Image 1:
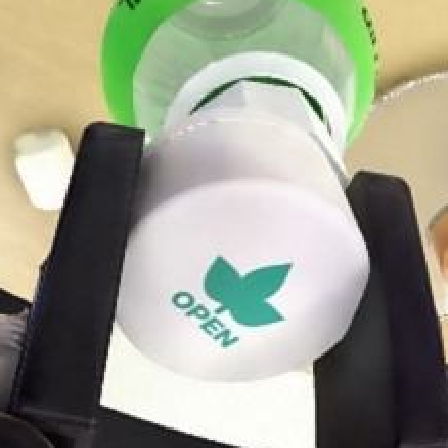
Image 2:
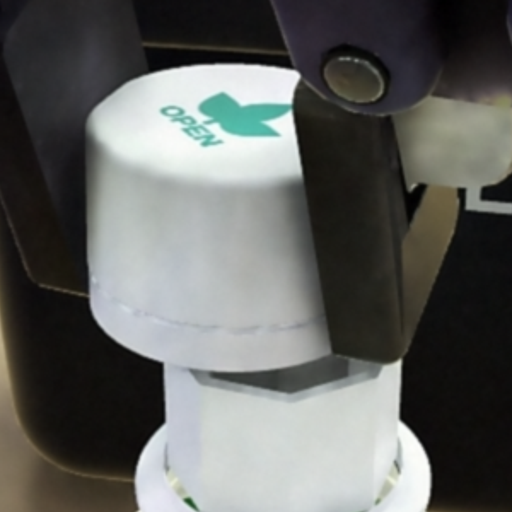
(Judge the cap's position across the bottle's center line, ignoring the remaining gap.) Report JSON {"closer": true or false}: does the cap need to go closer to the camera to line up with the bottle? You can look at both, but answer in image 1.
{"closer": false}

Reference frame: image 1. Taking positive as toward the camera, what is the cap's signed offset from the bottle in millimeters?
+1.8 mm

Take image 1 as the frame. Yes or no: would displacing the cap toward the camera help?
No

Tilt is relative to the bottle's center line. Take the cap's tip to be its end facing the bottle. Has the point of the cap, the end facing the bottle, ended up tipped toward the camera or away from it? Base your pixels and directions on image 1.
Away from it

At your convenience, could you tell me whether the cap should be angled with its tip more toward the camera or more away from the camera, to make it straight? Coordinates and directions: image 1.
Toward

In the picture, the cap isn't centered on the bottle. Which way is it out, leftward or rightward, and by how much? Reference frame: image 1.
Leftward, 5.3 mm
